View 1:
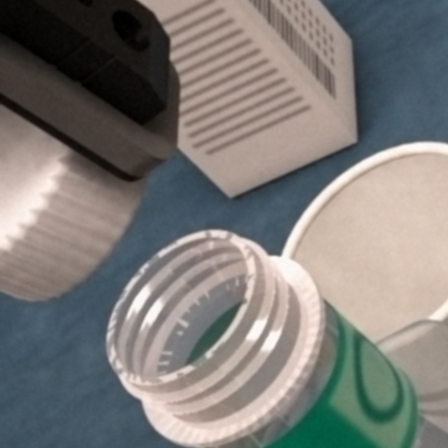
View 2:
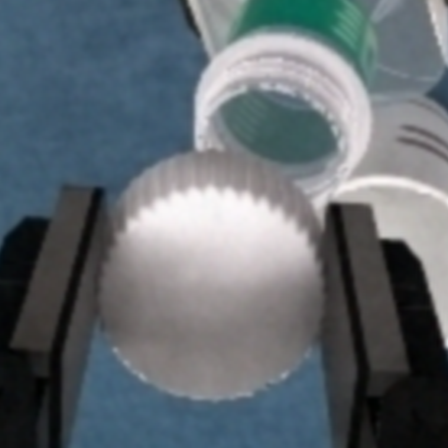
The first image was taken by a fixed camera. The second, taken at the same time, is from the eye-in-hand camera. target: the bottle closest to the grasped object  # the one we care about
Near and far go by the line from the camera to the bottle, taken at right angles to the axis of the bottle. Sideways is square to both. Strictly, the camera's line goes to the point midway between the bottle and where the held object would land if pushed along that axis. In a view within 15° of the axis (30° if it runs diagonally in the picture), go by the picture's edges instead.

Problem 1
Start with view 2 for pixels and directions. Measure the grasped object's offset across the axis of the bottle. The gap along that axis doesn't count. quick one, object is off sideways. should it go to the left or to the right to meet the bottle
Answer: to the right

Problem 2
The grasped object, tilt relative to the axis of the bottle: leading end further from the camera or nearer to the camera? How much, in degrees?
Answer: 10° further

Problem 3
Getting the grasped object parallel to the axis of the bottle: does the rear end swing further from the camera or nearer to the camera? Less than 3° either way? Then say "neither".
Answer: Further

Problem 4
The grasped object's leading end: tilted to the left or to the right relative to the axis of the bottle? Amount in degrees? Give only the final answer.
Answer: 10° left

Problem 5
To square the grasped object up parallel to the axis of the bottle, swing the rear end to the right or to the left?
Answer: Left
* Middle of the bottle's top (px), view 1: (179, 304)
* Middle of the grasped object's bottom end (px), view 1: (74, 187)
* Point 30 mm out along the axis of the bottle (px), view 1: (60, 204)
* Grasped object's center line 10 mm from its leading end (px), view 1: (19, 161)
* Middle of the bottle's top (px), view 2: (270, 152)
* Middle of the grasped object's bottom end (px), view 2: (213, 249)
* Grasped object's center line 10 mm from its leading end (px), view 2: (212, 284)
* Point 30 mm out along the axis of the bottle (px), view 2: (238, 247)
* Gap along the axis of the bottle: 31.6 mm
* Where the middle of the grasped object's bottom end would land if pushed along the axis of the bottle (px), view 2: (250, 149)
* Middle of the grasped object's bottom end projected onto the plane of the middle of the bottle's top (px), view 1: (199, 295)

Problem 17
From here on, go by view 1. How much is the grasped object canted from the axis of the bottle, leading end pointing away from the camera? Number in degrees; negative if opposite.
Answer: -1
